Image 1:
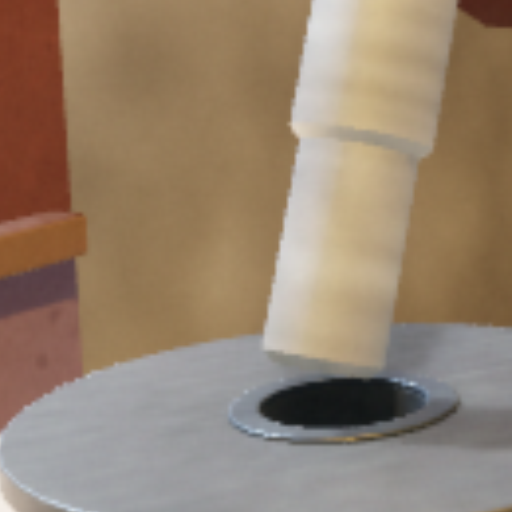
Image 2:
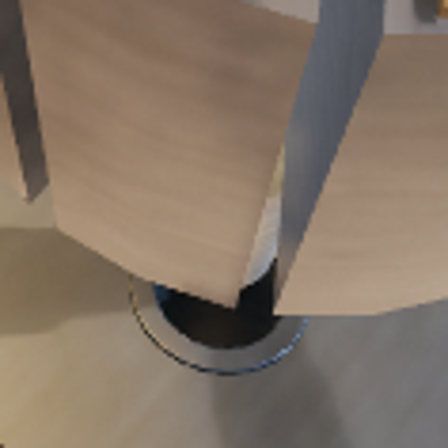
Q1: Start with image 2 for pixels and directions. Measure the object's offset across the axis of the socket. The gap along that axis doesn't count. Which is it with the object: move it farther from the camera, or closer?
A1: Move it closer to the camera, 3.0 mm.
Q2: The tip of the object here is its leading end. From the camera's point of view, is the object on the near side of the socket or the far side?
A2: The far side.
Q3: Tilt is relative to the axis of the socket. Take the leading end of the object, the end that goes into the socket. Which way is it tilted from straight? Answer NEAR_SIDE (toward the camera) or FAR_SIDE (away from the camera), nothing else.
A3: FAR_SIDE
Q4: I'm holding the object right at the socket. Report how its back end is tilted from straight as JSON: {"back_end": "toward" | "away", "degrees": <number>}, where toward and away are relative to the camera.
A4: {"back_end": "toward", "degrees": 19.3}
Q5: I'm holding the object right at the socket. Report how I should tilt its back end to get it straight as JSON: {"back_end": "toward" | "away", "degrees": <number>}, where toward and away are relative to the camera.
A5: {"back_end": "away", "degrees": 19.3}
